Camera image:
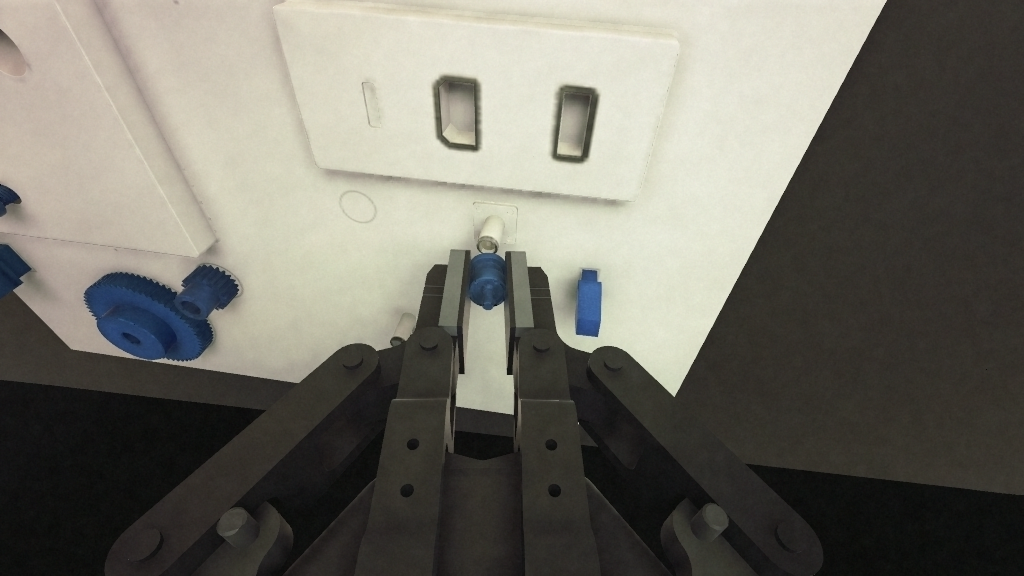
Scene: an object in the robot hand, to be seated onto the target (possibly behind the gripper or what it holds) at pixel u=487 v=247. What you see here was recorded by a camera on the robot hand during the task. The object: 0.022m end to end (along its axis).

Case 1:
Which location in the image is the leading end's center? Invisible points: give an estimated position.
(487, 267)
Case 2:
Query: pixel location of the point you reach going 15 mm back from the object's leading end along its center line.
(487, 293)
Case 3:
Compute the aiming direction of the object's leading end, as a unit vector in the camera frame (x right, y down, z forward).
[-0.04, -0.63, 0.78]
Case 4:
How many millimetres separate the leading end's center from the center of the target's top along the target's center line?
7.4 mm
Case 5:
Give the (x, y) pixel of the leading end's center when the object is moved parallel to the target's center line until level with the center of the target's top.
(491, 255)
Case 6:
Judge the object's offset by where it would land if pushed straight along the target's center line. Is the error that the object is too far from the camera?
Yes
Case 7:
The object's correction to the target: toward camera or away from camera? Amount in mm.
Toward camera, 3.0 mm.
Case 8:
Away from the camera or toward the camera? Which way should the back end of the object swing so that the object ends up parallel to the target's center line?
Away
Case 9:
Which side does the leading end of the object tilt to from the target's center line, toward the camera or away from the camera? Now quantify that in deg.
Away, 6°
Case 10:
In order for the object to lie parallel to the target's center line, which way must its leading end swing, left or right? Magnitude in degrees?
Right, 9°
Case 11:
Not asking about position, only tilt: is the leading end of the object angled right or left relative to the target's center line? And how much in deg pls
Left, 9°
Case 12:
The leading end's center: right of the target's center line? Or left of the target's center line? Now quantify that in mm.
Right, 2.3 mm
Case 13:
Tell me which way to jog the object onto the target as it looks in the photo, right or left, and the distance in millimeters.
Left, 2.3 millimeters
